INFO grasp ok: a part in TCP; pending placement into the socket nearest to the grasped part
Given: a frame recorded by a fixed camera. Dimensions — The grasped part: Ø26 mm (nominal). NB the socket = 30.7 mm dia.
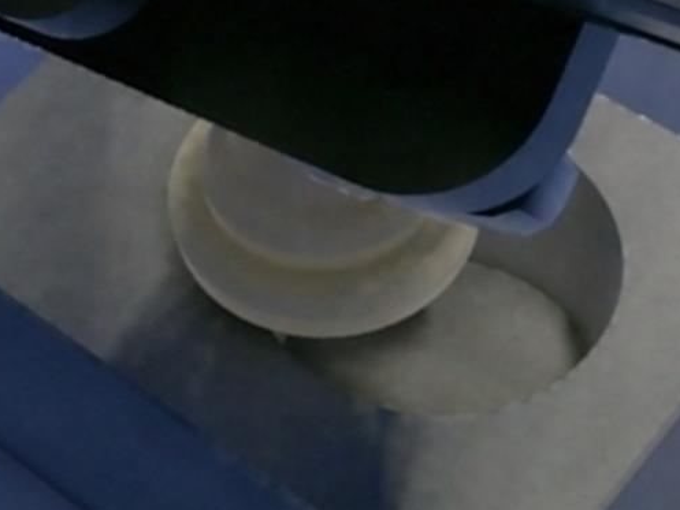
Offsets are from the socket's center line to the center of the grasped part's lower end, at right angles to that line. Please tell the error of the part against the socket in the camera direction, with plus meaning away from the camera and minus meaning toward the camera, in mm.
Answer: +2.7 mm
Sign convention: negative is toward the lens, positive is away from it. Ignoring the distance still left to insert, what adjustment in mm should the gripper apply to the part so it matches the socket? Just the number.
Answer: -2.7
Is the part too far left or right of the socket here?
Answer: left
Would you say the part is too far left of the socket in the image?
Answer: Yes
